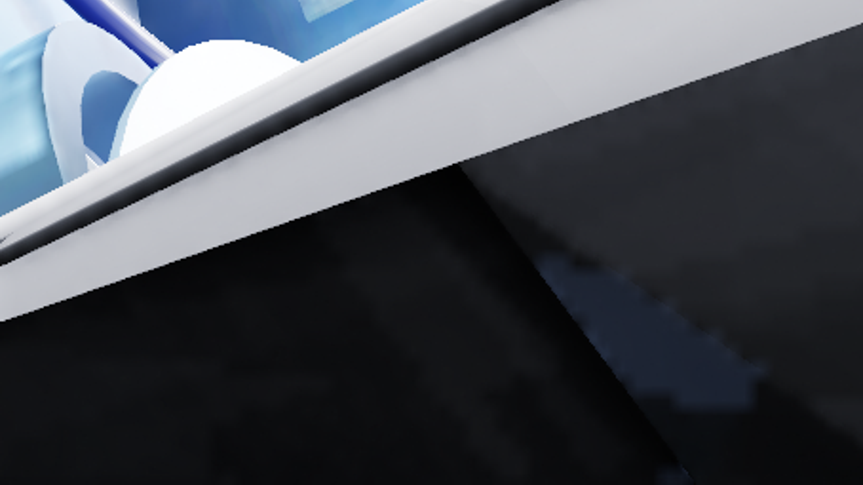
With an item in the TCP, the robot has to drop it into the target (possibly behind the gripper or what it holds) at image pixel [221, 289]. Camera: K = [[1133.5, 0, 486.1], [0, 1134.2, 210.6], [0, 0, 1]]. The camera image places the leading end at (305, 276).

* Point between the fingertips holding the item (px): (731, 58)
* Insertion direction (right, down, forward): [-0.90, 0.44, 0.03]
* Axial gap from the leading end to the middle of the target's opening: 14.9 mm
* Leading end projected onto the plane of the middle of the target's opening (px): (186, 334)

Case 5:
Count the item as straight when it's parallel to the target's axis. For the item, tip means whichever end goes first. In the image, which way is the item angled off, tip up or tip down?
Tip up

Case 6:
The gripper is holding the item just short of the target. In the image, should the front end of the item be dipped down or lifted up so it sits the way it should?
down

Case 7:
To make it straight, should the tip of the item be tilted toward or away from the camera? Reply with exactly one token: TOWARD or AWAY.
TOWARD

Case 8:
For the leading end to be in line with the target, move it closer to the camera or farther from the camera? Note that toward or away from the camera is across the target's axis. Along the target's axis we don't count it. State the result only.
Farther

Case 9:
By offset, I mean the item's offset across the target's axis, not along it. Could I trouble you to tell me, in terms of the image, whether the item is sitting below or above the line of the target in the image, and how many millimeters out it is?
Below, 3.0 mm

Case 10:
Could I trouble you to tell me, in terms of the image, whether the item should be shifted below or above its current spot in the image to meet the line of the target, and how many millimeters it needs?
Above, 3.0 mm
